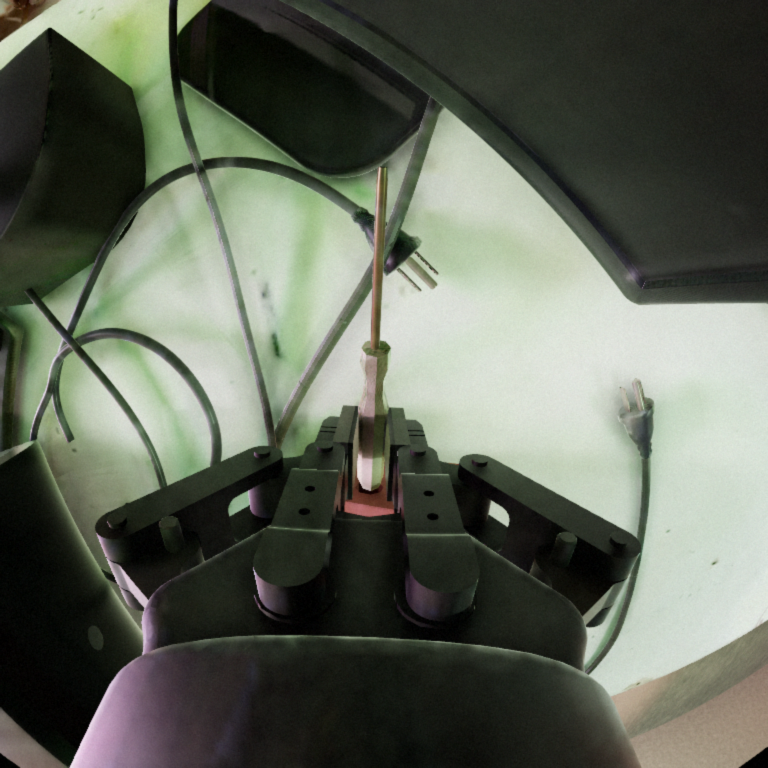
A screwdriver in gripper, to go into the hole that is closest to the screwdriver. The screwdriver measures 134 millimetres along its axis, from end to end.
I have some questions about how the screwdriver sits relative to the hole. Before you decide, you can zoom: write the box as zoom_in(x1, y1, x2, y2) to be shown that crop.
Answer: zoom_in(320, 390, 450, 520)
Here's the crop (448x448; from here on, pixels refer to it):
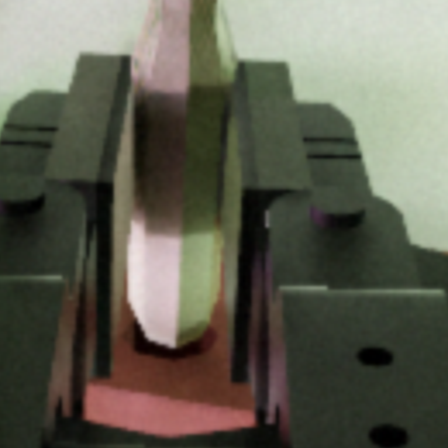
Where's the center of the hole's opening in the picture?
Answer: (169, 335)
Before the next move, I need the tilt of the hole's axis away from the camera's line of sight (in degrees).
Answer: 63°
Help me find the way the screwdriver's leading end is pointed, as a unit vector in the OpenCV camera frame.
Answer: [-0.04, 0.76, 0.65]
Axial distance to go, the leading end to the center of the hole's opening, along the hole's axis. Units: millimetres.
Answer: 3 mm
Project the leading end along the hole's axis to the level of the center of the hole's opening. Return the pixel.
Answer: (172, 335)
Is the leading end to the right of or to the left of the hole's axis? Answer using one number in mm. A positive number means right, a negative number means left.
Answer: 0
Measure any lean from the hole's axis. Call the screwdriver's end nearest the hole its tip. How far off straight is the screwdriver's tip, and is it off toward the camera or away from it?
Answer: 29°, away from the camera
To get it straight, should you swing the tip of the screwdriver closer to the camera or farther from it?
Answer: closer
